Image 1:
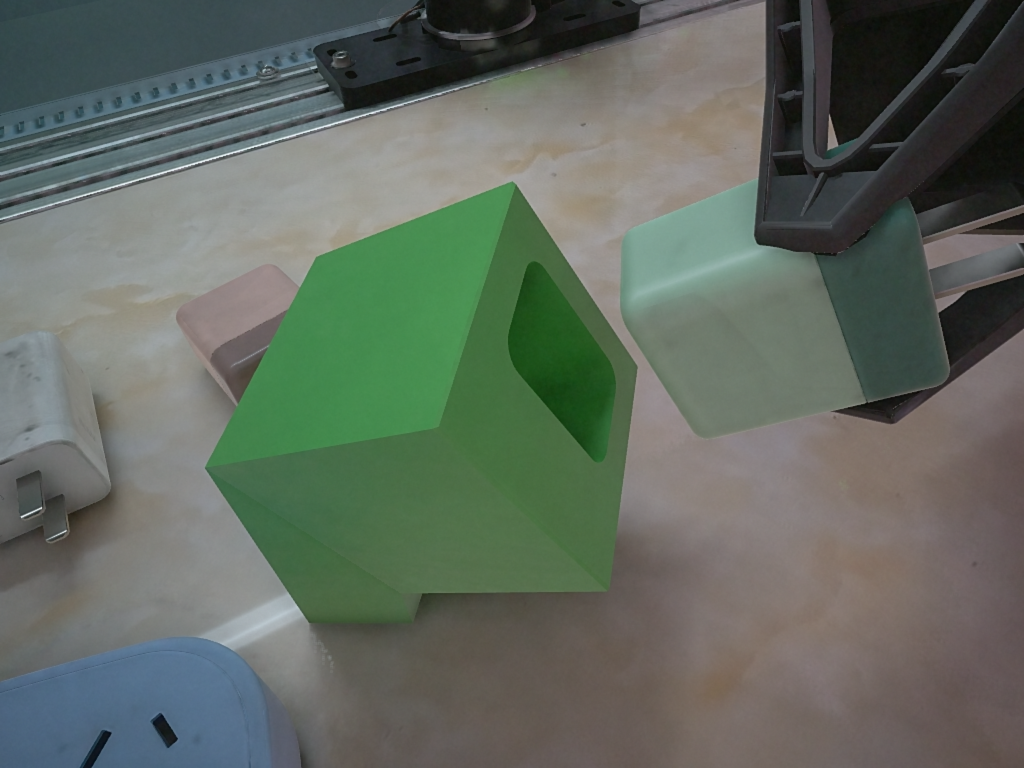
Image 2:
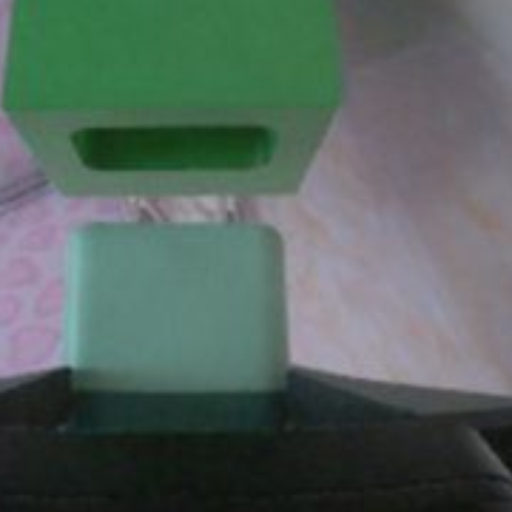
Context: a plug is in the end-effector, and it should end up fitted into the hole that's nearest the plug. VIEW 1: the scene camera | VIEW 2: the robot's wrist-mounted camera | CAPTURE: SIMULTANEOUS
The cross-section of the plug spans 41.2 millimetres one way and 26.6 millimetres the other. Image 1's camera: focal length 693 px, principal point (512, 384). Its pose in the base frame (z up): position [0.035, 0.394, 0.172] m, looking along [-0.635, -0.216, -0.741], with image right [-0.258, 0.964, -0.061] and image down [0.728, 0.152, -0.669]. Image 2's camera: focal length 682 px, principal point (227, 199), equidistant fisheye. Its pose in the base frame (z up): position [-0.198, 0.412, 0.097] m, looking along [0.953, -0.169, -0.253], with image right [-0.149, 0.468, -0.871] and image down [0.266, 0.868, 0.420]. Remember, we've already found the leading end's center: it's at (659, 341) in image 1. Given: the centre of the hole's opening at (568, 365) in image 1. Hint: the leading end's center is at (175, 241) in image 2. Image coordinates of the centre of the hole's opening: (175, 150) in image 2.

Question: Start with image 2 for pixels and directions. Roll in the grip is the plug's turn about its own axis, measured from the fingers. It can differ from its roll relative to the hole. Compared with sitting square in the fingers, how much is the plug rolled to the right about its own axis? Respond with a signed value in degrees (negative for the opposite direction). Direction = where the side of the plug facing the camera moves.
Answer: 0
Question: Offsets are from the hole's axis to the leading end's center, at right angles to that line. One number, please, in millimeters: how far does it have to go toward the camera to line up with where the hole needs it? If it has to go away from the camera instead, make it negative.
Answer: -1.6 mm
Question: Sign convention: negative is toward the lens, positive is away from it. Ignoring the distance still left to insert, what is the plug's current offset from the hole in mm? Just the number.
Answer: -1.6
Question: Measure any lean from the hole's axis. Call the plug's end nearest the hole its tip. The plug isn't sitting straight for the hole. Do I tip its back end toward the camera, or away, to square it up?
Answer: Away
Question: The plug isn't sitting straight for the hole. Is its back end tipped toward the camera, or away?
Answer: Toward
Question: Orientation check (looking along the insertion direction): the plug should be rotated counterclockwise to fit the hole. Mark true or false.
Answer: True
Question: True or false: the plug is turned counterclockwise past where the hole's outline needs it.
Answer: False
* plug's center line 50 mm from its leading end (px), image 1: (948, 250)
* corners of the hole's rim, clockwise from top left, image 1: (531, 249), (618, 373), (603, 472), (502, 354)
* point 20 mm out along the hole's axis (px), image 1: (658, 346)
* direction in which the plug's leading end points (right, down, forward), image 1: [-0.85, 0.27, 0.46]
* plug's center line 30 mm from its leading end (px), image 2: (176, 390)
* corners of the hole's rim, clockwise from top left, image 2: (64, 128), (282, 125), (268, 169), (86, 171)
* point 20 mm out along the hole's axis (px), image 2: (175, 243)
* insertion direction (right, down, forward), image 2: [-0.02, -0.96, 0.27]
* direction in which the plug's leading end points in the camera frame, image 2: [-0.02, -0.92, 0.38]
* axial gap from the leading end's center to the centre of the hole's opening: 19.9 mm
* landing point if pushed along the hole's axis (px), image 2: (175, 147)
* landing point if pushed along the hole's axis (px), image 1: (570, 359)
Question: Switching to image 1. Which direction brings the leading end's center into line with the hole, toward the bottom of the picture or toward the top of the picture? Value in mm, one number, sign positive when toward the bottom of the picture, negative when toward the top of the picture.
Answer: 1.1
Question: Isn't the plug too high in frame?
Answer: Yes
